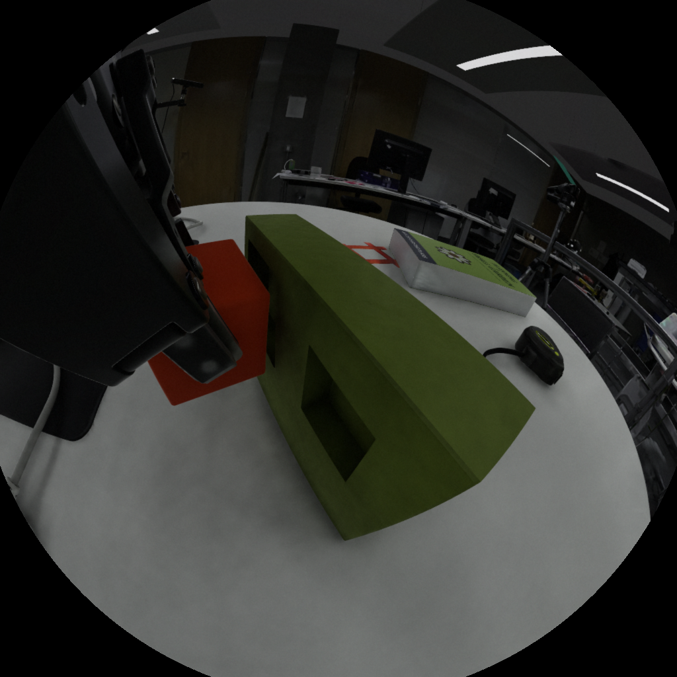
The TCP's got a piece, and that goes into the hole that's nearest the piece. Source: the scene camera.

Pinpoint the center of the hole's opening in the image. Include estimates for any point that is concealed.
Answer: [259, 300]

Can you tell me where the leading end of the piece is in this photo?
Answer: [247, 305]

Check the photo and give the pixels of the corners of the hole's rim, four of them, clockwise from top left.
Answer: [248, 238], [277, 278], [274, 369], [248, 314]

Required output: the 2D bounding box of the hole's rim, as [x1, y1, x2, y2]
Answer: [248, 238, 277, 369]

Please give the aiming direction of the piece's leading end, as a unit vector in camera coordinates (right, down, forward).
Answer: [0.79, -0.28, 0.55]

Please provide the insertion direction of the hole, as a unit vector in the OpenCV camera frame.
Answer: [0.84, -0.21, 0.49]

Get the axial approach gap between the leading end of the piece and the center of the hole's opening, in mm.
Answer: 7.5 mm

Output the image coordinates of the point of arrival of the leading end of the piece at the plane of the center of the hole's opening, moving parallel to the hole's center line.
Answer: [262, 302]

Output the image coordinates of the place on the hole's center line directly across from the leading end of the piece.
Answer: [245, 303]

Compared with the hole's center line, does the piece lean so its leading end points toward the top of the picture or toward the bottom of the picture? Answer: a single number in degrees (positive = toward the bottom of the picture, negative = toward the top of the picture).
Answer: -3

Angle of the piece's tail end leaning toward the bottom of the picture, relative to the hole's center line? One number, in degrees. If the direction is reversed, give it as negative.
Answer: +3

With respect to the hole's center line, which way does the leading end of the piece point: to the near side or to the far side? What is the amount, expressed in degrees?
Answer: far side, 5°

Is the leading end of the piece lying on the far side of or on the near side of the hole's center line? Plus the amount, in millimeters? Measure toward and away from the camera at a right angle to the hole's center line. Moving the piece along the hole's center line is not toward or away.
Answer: Unclear from this view: probably between 11.0 mm to the near side and 1.0 mm to the near side. I'd look again from closer, or from another side.

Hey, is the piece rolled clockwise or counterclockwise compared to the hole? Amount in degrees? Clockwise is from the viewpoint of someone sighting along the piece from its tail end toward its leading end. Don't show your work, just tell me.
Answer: clockwise, 7°
